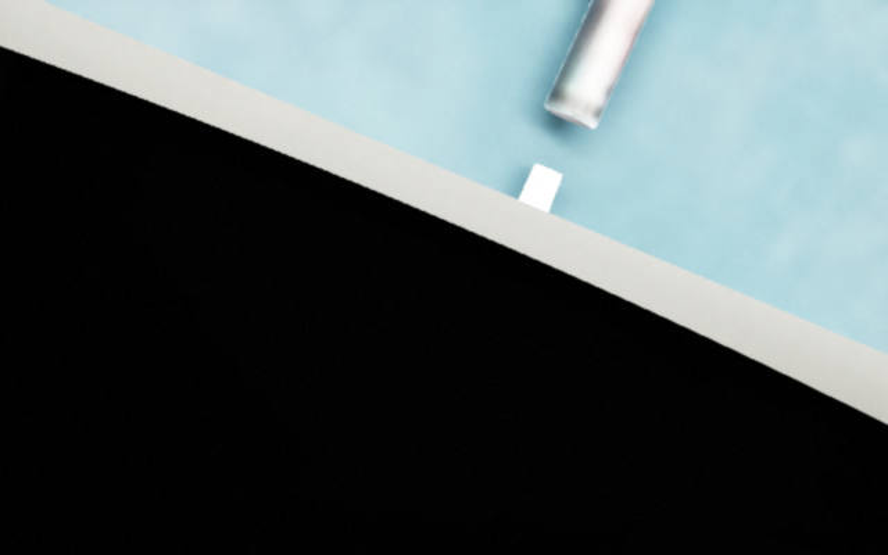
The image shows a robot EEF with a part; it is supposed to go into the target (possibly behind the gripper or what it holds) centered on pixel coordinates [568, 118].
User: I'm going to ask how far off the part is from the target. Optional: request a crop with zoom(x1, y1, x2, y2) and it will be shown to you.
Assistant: zoom(490, 90, 640, 240)
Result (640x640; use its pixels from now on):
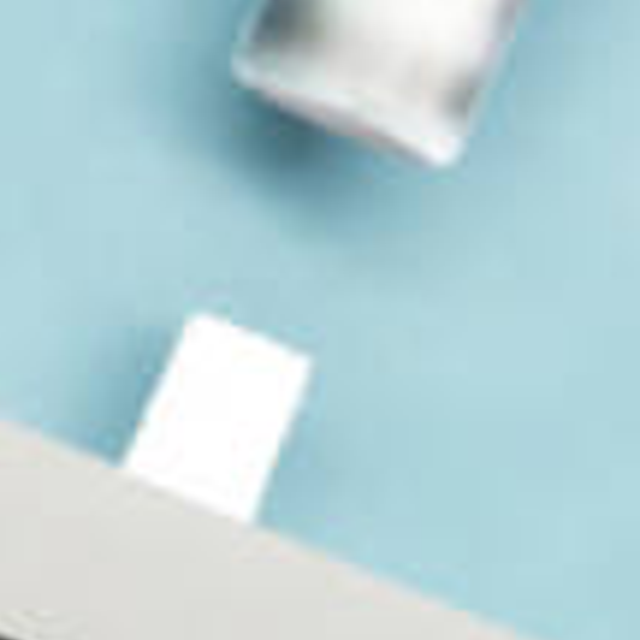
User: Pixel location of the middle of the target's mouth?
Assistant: (337, 121)
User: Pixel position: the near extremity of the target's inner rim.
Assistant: (341, 113)
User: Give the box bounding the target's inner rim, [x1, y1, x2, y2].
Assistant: [245, 79, 430, 163]
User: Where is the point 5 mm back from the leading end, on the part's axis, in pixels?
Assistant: (209, 437)
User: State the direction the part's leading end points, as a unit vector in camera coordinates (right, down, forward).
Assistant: [0.38, -0.92, -0.09]
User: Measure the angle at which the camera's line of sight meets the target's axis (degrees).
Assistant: 85°
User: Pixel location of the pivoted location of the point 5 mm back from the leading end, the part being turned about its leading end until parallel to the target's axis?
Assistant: (206, 436)
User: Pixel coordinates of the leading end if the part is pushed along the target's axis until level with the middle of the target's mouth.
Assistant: (347, 131)
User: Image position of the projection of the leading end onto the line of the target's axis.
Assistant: (240, 331)
